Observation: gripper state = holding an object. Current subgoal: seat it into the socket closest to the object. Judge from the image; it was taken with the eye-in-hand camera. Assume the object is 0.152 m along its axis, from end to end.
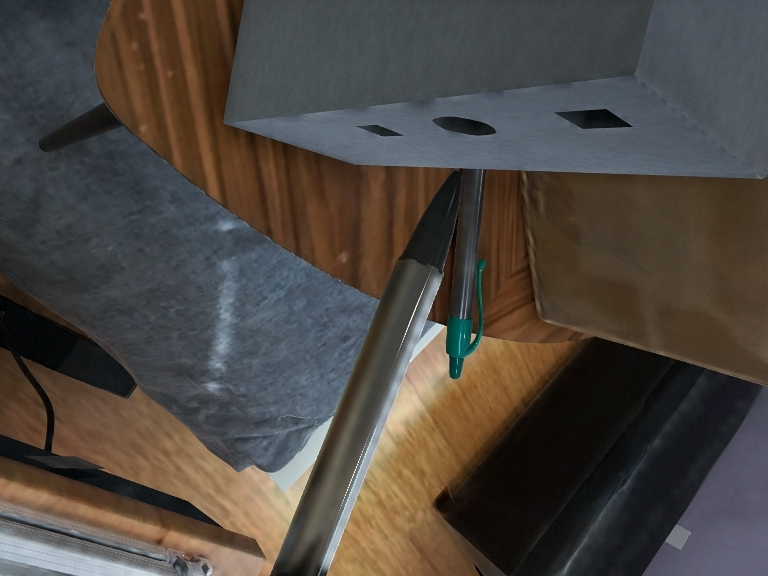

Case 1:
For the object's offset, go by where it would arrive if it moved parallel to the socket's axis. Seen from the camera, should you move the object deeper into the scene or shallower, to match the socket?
Deeper
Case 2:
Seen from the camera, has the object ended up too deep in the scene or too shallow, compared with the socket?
Too shallow
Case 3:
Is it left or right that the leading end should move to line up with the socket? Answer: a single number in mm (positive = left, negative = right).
1
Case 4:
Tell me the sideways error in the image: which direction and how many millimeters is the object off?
Right, 1 mm
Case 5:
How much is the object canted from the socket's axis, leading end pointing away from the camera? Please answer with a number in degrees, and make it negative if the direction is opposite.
12
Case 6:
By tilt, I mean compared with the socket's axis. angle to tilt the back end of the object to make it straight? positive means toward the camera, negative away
-12°
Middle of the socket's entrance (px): (464, 126)
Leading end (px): (457, 172)
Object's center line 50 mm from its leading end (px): (355, 433)
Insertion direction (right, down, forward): [0.21, -0.97, -0.10]
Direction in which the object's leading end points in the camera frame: [0.37, -0.92, 0.10]
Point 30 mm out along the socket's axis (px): (429, 284)
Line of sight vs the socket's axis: 77°
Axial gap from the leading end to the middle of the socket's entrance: 9 mm
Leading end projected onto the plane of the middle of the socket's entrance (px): (468, 124)
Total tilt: 15°
